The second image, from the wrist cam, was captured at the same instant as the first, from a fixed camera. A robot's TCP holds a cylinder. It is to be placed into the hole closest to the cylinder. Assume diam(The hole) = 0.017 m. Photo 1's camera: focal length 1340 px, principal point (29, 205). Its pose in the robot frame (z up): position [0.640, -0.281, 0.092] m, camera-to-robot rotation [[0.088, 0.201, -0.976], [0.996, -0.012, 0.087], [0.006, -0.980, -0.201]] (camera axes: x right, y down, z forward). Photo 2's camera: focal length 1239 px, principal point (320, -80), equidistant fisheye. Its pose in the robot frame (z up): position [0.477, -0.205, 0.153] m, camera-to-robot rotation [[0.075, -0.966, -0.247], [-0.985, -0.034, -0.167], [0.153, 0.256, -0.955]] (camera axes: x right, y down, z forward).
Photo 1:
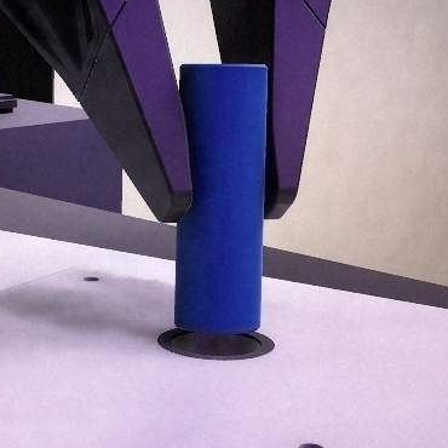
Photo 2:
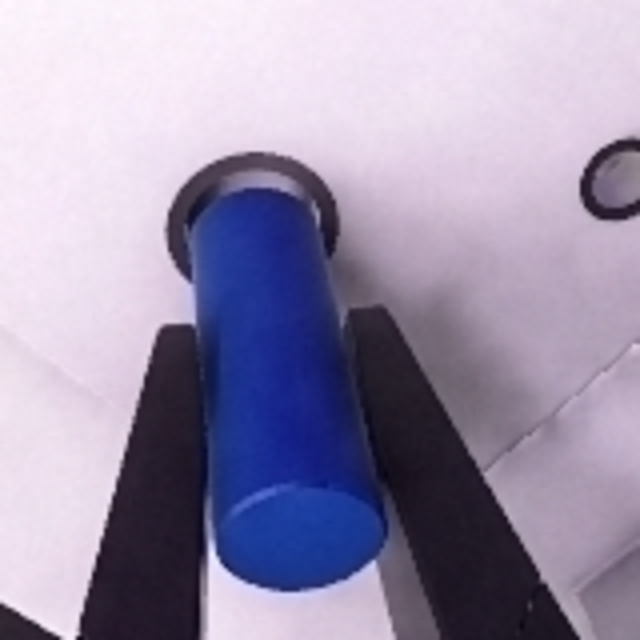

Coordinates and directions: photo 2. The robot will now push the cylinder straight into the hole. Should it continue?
No. Swing the cylinder's back end 2° to the right and 6° toward the viewer, pivoting on its leading end. Then guide it straight in.

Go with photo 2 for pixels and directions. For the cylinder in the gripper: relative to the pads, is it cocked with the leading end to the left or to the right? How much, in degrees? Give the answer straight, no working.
1° right

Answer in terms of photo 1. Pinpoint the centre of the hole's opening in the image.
(215, 341)

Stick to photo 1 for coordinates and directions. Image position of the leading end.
(217, 326)

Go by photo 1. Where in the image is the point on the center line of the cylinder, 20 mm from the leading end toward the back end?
(219, 221)

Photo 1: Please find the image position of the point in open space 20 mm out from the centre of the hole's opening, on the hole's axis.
(219, 238)

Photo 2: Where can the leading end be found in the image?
(255, 239)

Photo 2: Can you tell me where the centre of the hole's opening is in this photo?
(253, 230)

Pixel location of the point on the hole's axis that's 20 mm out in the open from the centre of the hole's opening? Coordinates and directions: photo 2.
(271, 316)

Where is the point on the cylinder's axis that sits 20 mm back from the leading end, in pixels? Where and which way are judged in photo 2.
(270, 343)

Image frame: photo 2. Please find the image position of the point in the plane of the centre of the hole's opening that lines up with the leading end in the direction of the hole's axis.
(252, 227)

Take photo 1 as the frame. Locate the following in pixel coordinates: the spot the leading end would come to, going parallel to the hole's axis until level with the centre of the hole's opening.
(216, 342)
